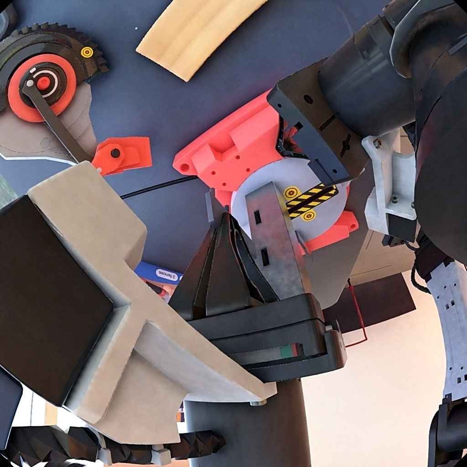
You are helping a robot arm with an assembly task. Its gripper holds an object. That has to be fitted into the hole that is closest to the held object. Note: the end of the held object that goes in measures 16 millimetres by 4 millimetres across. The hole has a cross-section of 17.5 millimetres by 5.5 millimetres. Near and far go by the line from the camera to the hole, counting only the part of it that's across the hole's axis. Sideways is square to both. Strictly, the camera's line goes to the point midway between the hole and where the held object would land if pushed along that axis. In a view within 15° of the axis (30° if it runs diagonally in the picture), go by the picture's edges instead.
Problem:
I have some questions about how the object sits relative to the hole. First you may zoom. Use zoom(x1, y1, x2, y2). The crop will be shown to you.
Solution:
zoom(230, 210, 330, 310)
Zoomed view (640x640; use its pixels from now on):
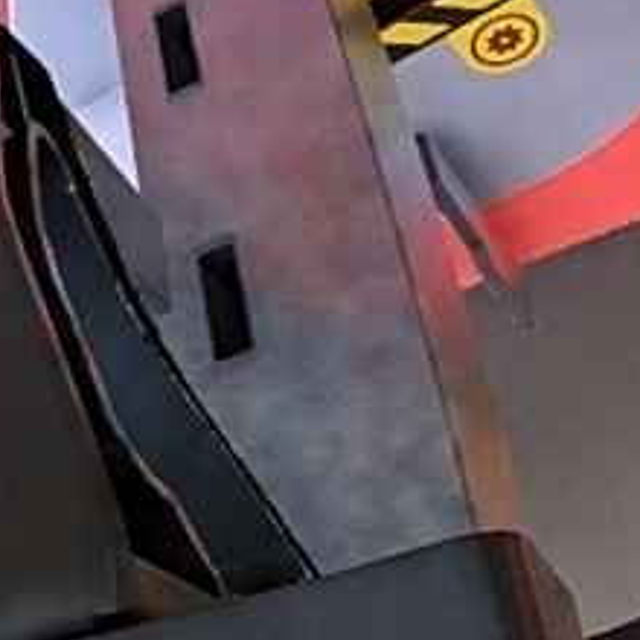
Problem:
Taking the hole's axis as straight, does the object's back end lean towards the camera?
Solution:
yes
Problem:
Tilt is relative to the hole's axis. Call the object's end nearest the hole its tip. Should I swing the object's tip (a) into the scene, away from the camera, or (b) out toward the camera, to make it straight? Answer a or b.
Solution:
b
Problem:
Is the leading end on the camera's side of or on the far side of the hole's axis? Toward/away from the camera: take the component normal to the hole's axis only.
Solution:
far side
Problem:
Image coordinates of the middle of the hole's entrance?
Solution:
[224, 301]
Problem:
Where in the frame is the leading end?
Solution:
[154, 269]
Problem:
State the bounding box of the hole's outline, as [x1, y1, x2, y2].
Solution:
[197, 240, 252, 363]
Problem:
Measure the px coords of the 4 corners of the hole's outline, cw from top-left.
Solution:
[197, 256], [232, 240], [252, 348], [215, 363]
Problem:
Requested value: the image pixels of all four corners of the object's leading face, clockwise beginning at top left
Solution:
[133, 226], [161, 216], [176, 315], [147, 325]
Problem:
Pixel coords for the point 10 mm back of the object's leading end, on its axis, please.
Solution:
[119, 231]
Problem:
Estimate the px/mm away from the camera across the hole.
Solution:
5.8
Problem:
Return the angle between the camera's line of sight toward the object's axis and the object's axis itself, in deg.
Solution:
39.2
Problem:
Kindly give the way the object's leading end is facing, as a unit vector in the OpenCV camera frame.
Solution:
[0.49, 0.53, 0.69]
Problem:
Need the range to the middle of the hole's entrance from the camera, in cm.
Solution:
18.7 cm
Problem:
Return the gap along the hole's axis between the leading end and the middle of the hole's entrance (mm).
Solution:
11.6
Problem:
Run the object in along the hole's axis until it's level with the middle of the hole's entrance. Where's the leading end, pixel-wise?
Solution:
[197, 310]
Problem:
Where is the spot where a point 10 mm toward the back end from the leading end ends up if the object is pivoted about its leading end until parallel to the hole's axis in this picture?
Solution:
[113, 231]
